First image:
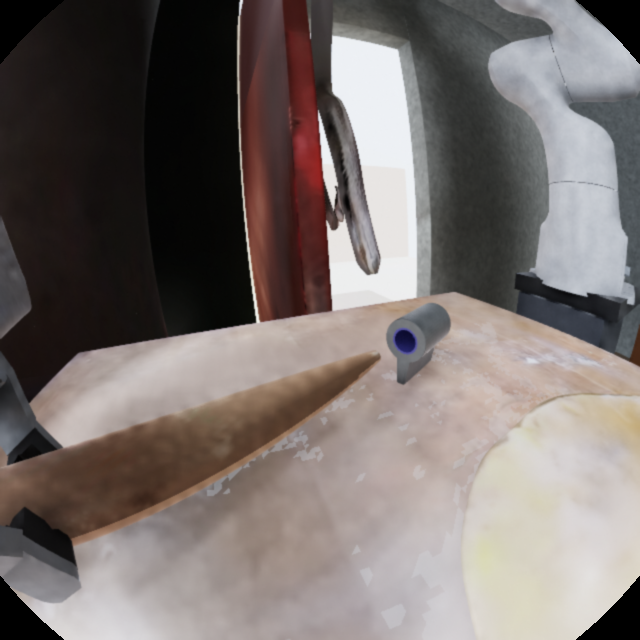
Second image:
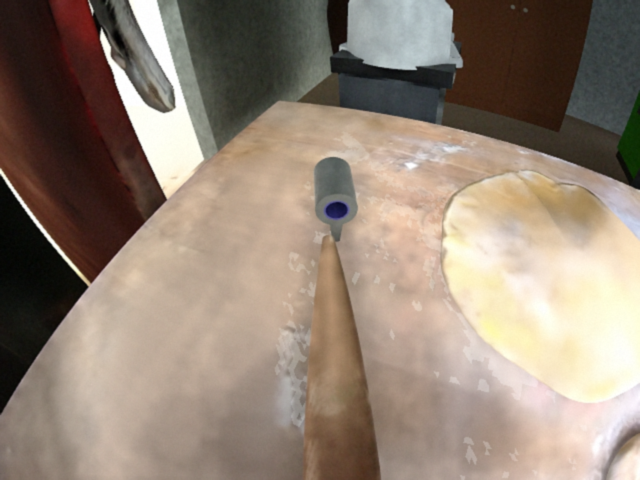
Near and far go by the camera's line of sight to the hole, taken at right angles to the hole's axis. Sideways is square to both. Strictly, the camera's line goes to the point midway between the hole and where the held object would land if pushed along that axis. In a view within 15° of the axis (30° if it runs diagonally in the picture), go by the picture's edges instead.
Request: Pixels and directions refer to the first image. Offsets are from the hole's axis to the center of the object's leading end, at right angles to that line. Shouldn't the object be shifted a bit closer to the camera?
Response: Yes
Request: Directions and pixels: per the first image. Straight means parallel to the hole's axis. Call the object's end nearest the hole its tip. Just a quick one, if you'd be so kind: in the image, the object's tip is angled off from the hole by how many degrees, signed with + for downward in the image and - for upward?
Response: +2°
